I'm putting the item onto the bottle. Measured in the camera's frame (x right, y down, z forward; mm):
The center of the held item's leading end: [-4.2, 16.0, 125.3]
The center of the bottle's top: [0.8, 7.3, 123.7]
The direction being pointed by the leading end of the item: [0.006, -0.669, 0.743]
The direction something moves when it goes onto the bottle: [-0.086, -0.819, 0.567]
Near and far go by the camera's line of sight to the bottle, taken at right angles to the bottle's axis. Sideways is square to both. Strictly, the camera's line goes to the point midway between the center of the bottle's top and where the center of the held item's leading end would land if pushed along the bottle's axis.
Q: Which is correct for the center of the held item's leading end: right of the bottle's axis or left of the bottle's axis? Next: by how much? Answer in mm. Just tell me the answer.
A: Left, 5.8 mm
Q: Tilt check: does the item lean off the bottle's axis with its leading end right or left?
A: Right
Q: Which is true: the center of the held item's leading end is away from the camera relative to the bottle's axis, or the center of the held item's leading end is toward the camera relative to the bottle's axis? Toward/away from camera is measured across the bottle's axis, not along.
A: Away
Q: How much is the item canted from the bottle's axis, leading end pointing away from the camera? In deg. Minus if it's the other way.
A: 13
